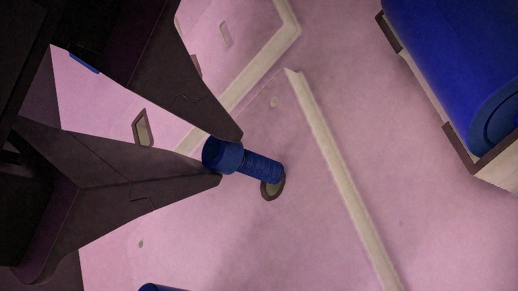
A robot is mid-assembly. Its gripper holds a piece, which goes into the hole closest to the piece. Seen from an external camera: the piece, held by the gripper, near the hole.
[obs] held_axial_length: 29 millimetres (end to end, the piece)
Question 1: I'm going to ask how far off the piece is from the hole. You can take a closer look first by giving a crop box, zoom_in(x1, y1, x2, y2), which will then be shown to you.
zoom_in(180, 120, 310, 250)
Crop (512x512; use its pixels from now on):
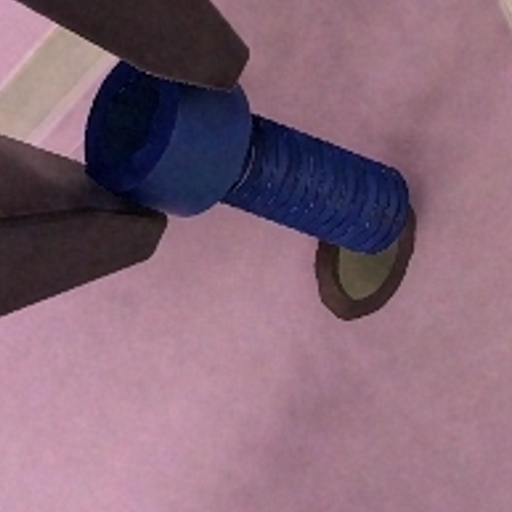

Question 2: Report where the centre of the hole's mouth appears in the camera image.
(364, 250)

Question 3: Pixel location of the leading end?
(377, 210)

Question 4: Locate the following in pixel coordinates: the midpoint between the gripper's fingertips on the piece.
(172, 151)

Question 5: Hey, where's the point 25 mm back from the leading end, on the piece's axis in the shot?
(160, 135)

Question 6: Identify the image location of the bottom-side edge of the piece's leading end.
(362, 255)

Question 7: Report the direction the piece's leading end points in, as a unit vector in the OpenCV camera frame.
[0.74, 0.28, 0.61]

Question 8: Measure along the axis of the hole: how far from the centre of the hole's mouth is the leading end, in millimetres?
1 mm

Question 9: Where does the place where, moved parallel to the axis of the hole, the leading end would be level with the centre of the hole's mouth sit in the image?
(385, 213)

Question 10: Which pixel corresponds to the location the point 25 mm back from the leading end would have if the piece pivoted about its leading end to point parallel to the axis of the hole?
(160, 136)

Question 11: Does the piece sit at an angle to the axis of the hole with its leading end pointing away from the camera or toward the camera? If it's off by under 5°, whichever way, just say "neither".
neither

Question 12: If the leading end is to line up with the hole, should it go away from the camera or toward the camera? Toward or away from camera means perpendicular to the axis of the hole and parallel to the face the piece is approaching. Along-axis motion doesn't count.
away

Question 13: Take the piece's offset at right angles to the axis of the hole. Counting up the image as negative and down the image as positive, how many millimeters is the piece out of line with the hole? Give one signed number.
-4 mm

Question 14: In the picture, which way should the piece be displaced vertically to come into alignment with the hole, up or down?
Down
